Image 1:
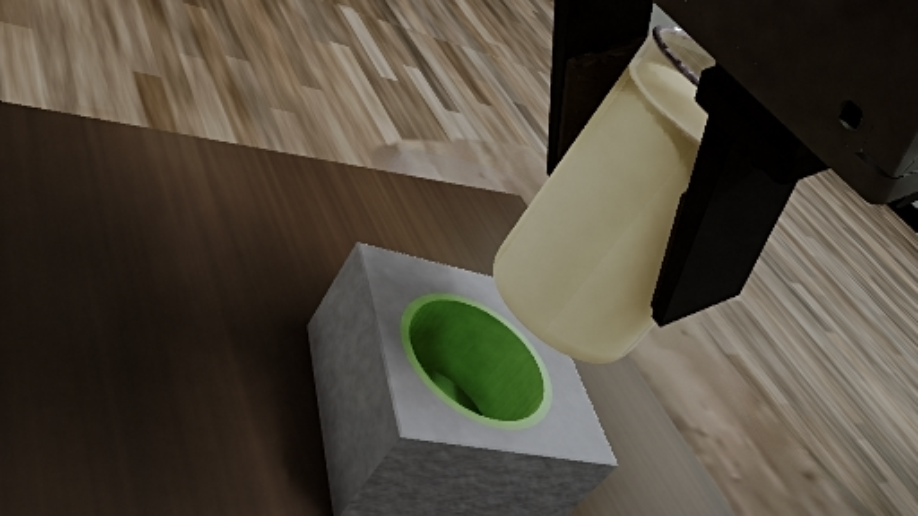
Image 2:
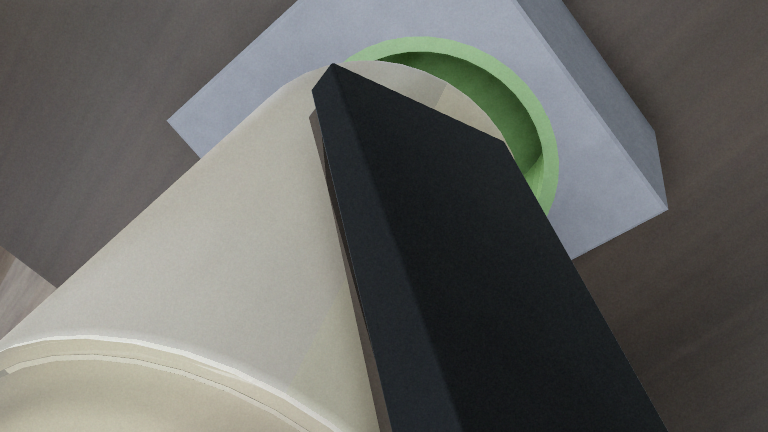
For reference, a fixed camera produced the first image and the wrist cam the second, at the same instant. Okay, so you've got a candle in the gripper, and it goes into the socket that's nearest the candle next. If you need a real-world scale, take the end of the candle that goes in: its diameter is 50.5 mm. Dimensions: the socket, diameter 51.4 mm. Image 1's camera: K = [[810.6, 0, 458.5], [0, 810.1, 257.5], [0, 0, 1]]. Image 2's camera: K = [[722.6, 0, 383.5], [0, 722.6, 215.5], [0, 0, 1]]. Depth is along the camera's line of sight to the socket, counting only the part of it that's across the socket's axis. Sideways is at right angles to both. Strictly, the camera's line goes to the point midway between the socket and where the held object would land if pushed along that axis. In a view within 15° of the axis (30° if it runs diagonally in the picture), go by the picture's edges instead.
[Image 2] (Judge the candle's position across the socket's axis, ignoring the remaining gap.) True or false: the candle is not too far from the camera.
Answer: True
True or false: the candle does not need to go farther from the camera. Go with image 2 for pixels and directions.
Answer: False
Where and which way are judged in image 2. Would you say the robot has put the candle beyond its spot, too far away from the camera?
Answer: No
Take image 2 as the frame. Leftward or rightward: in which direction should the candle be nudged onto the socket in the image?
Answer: Rightward
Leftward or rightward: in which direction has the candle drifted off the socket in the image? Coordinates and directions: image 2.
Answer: Leftward
